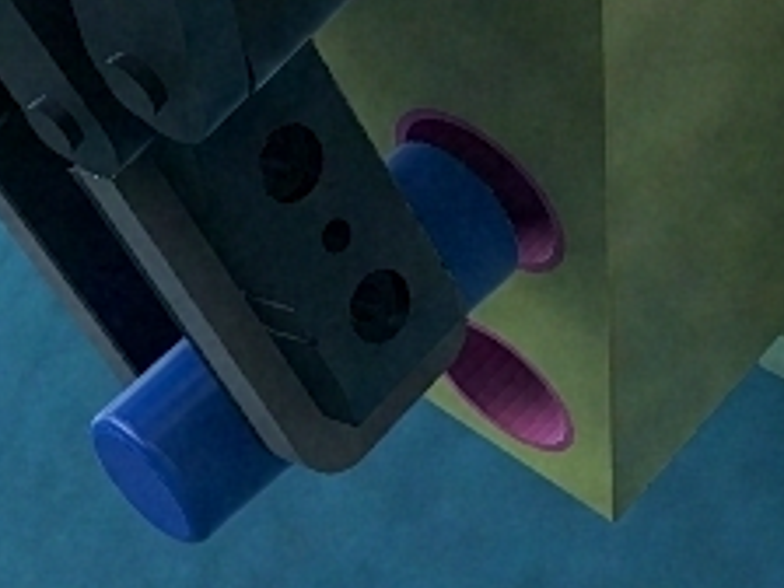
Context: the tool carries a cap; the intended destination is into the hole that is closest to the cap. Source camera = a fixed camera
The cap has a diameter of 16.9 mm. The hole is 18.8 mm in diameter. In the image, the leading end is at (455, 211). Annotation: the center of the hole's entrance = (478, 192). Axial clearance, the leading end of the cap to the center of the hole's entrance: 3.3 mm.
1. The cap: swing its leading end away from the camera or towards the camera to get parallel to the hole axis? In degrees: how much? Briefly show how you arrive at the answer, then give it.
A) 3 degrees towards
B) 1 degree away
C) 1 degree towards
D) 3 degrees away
If it were straight, the cap would be seen about 65° from end-on
It's seen about 62° from end-on
Its rear end leans 65 - 62 = 3° towards the camera, so its leading end points away from the camera
=> A
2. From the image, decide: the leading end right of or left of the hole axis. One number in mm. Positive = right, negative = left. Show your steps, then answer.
Leading end at (455, 211), hole at (478, 192)
Gap along the axis ≈ 3.3 mm
Pushed straight in, it lands at (476, 189)
Its miss has a component of 3.7 px left
Scale that way ≈ 10.13 px/mm
Offset = 3.7 / 10.13 = 0.4 mm
=> -0.4
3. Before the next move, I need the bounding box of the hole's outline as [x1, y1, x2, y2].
[405, 118, 554, 263]
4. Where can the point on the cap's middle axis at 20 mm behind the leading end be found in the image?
(313, 335)
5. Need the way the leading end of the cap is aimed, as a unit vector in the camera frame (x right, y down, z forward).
[0.71, -0.62, 0.33]
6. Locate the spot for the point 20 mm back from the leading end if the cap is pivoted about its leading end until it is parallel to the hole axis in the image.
(322, 349)
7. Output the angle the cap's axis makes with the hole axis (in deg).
5
